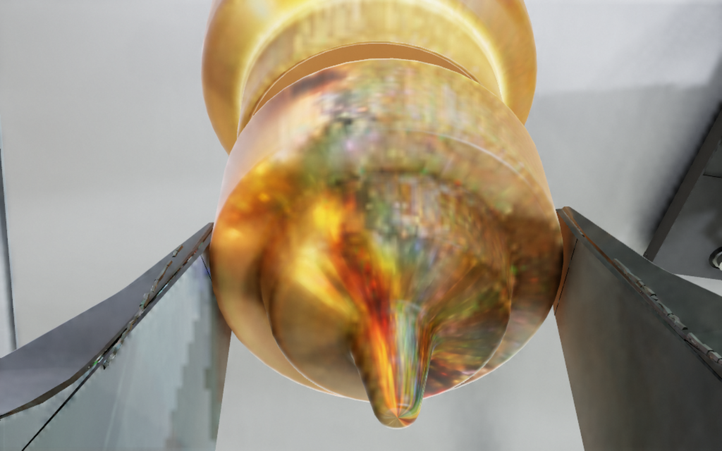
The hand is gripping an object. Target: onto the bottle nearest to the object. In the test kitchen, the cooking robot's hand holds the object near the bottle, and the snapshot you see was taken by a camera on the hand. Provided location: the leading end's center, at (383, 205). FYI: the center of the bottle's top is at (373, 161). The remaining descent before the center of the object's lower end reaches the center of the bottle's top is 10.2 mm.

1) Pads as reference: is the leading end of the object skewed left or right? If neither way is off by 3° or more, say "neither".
neither
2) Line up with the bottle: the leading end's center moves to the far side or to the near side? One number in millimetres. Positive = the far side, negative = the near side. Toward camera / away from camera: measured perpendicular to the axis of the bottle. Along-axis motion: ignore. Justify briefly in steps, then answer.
Leading end at (383, 205), bottle at (373, 161)
Gap along the axis ≈ 10.2 mm
Pushed straight on, it lands at (380, 171)
Its miss has a component of 10.7 px to the far side
Scale that way ≈ 4.35 px/mm
Offset = 10.7 / 4.35 = 2.5 mm
=> -2.5
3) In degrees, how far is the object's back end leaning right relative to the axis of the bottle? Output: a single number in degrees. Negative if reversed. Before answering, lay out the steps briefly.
Leading end at (383, 205)
30 mm back along its center line: (387, 315)
If it were straight, that would be at (391, 327)
The difference has a component of 3.0 px left
At about 6.62 px/mm, that's 3.0 / 6.62 = 0.5 mm
Its back end leans asin(0.5 / 30) = 1° that way, so its leading end points right
=> -1
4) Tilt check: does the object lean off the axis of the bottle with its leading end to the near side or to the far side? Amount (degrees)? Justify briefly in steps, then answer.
If it were straight, the object would be seen about 38° from end-on
It's seen about 34° from end-on
Its back end leans 38 - 34 = 4° to the near side, so its leading end points to the far side
=> 4° to the far side
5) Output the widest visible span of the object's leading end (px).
322
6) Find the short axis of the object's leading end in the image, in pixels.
268
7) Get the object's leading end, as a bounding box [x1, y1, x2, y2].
[222, 56, 544, 325]
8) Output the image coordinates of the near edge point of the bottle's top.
(365, 35)
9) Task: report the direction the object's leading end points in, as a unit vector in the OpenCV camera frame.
[0.00, -0.57, 0.82]
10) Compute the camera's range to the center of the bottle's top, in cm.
16.1 cm
